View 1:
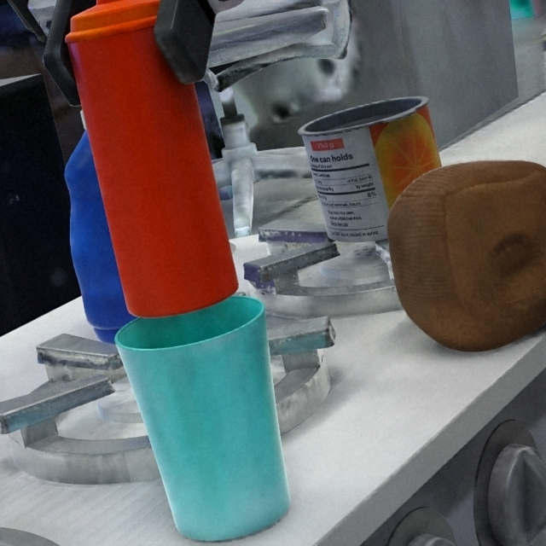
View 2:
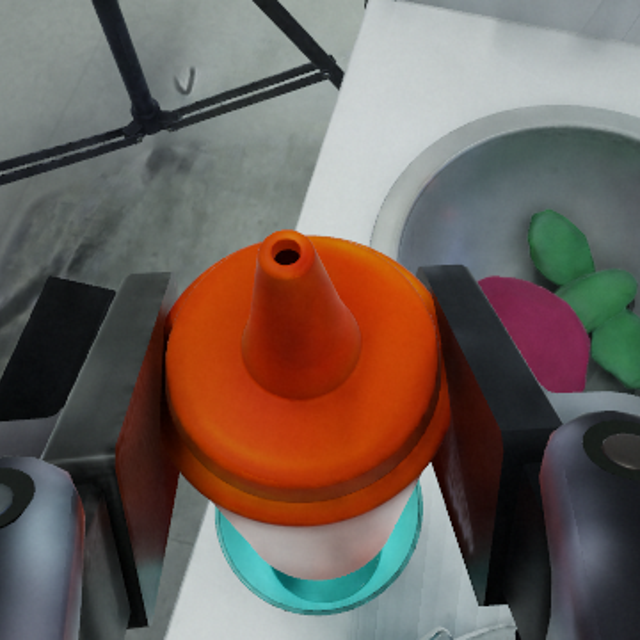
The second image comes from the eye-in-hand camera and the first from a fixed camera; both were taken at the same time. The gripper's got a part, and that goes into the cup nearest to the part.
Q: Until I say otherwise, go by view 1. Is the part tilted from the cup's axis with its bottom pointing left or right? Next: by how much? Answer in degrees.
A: 0°
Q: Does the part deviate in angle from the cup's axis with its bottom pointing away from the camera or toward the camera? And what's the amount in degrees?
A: toward, 1°
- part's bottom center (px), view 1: [184, 300]
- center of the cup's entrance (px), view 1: [189, 321]
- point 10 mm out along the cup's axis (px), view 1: [182, 291]
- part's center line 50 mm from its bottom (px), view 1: [148, 144]
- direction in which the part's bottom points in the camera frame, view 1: [0.20, 0.95, 0.24]
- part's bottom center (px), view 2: [319, 496]
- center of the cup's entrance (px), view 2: [319, 503]
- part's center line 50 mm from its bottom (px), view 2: [313, 441]
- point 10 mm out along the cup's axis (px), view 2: [318, 494]
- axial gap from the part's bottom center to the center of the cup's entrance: 7.2 mm
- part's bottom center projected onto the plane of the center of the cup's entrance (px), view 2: [319, 502]
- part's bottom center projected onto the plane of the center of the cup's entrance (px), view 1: [188, 321]
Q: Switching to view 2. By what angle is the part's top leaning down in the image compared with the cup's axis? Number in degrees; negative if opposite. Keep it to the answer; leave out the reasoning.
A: 1
